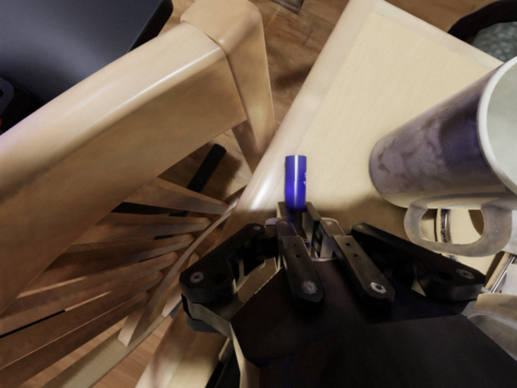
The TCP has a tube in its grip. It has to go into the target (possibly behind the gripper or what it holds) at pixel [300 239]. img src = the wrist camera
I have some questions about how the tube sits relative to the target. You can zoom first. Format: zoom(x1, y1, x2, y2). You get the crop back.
zoom(230, 180, 330, 280)
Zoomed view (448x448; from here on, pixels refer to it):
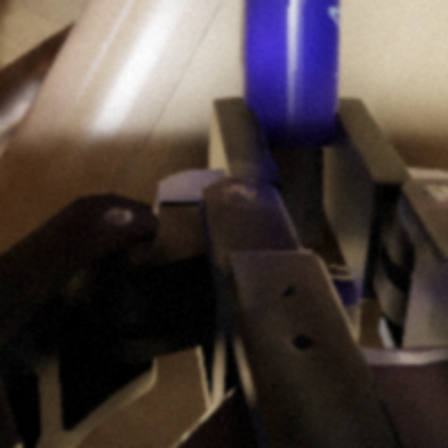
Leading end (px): (287, 238)
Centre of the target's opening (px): (314, 269)
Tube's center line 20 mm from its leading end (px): (289, 133)
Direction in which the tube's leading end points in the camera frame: [-0.02, 1.00, 0.00]
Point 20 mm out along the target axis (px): (323, 164)
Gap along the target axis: 5 mm
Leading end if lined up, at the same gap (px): (317, 240)
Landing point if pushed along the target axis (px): (285, 267)
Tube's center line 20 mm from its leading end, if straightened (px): (296, 133)
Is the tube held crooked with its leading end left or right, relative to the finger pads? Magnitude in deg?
Left, 2°
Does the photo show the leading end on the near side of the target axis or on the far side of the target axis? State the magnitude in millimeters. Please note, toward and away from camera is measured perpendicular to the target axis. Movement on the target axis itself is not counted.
Hard to tell from this view: probably between 12 mm to the near side and 1 mm to the far side. A closer look or another angle would help.
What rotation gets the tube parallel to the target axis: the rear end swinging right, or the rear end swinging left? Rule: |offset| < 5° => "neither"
neither
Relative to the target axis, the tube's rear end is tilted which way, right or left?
Left
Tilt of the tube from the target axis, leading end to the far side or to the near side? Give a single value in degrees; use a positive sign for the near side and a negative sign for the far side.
-4
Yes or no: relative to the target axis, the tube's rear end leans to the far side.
No
